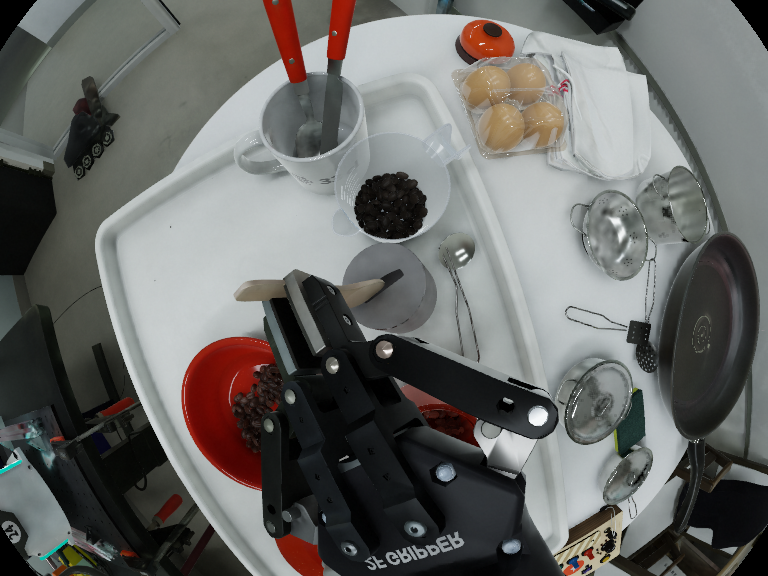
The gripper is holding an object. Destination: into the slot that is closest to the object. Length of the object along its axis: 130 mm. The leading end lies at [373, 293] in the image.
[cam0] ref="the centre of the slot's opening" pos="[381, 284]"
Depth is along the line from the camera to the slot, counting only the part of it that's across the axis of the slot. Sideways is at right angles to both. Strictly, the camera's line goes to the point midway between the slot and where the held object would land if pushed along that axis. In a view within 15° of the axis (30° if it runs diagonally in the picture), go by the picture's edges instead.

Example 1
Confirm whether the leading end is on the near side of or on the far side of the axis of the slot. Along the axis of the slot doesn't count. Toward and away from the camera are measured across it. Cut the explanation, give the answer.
Far side
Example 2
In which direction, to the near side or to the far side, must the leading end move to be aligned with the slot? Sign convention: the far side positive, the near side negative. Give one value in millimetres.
-1.9
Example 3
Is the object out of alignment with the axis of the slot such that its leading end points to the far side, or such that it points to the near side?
Far side
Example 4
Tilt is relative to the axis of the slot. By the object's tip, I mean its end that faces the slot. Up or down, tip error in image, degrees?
Up 9°
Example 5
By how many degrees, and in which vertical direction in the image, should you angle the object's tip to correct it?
9° down
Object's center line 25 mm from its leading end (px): [359, 293]
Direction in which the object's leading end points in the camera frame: [0.34, 0.03, 0.94]
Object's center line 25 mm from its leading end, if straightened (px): [359, 286]
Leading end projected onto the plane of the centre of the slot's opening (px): [373, 293]
